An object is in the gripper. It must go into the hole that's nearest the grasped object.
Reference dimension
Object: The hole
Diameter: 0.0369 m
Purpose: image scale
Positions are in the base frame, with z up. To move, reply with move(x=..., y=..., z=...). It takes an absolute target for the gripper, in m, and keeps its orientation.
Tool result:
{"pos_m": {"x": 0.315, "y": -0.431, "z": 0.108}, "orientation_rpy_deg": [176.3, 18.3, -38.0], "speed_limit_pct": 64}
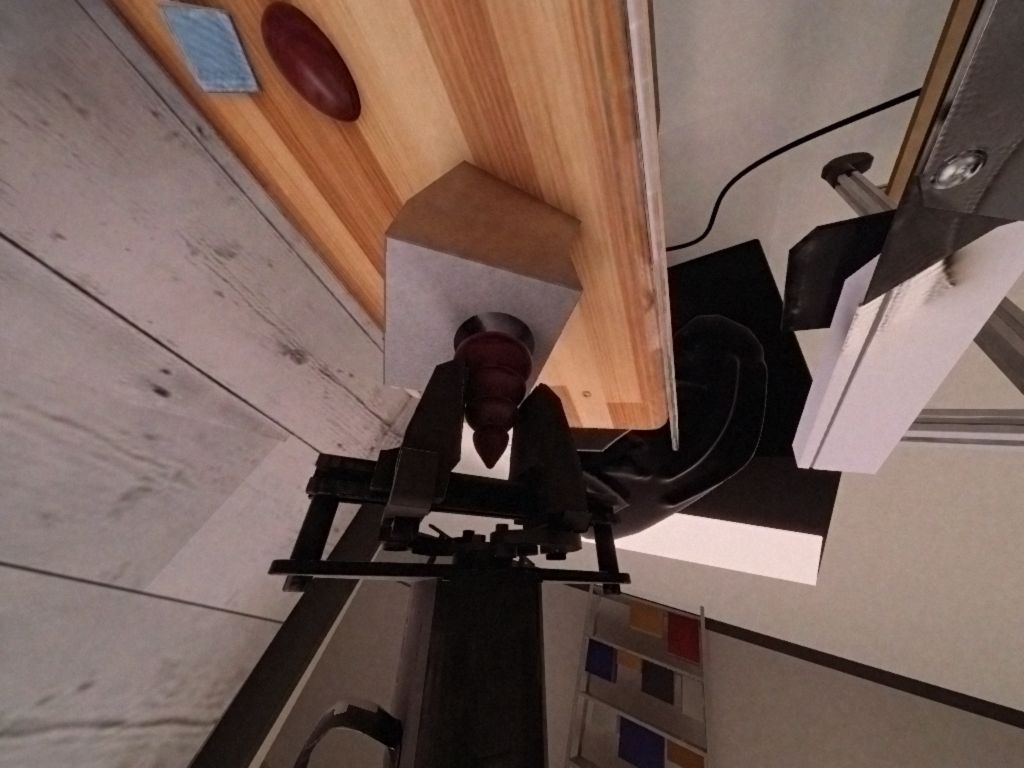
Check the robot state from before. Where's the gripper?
{"x": 0.315, "y": -0.431, "z": 0.108}

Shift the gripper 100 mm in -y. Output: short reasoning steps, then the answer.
Now at {"x": 0.315, "y": -0.431, "z": 0.108}
Move by {"x": 0.000, "y": -0.100, "z": 0.000}
x: 0.315 + 0.000 = 0.315
y: -0.431 - 0.100 = -0.531
z: 0.108 + 0.000 = 0.108
Answer: move(x=0.315, y=-0.531, z=0.108)
